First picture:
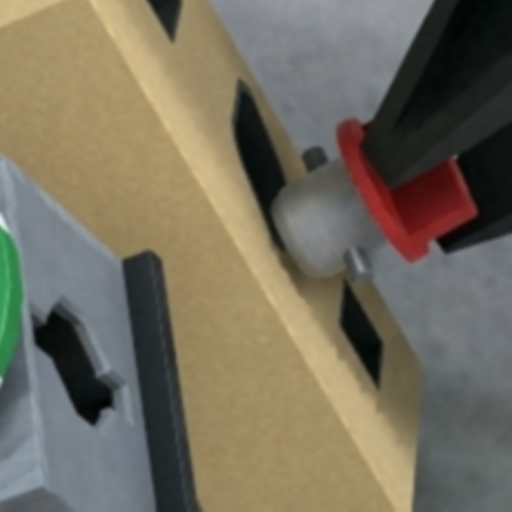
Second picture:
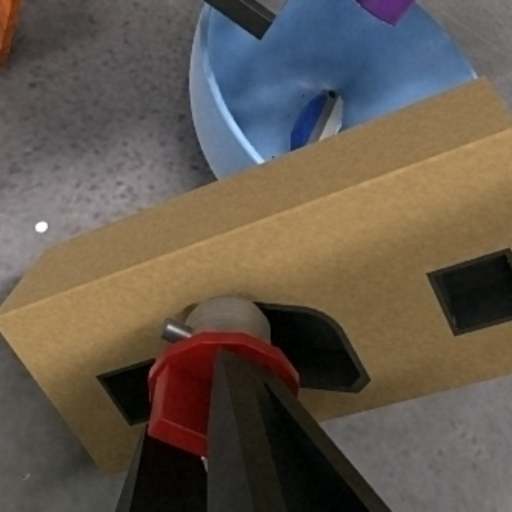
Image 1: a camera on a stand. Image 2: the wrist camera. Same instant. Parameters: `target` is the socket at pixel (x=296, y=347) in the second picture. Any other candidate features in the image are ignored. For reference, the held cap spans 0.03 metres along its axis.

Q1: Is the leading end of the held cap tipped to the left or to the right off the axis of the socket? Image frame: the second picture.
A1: Left
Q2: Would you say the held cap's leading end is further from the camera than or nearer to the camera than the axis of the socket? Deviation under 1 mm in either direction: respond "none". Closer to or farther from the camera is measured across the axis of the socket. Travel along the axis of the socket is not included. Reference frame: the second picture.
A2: Nearer
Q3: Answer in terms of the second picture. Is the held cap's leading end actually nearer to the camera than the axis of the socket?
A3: Yes
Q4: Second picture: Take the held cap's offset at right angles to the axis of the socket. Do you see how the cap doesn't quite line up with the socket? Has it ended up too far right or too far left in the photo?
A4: It's ended up too far left.
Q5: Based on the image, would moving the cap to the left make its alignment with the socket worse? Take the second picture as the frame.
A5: Yes
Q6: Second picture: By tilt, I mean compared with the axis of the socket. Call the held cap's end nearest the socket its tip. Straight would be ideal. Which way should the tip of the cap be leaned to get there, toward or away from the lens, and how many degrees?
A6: Away from the lens, 5°
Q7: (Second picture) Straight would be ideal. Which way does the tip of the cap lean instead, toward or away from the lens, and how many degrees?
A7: Toward the lens, 5°
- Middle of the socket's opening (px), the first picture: [261, 164]
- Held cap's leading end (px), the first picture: [291, 240]
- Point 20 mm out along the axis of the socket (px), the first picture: [367, 120]
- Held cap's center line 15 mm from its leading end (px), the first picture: [368, 197]
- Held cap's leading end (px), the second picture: [228, 320]
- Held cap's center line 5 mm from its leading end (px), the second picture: [227, 339]
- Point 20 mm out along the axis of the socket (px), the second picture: [288, 422]
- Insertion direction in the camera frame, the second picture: [0.15, -0.41, 0.90]
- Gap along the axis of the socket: 1.9 mm
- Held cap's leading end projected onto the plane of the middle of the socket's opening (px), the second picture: [229, 315]
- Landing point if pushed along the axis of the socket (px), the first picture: [281, 244]
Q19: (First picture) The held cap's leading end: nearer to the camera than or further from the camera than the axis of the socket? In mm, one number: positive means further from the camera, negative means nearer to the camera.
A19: -6.6
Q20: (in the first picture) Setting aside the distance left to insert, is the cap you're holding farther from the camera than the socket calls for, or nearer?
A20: Nearer
